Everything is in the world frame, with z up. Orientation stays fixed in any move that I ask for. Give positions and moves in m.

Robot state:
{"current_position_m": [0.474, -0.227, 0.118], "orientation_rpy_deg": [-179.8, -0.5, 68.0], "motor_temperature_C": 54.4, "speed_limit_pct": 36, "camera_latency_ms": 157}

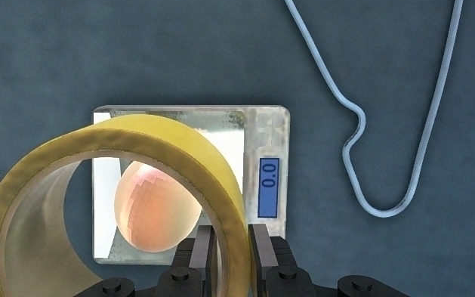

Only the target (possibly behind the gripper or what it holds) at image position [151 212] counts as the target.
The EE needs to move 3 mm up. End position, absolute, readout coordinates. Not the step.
[0.474, -0.227, 0.121]
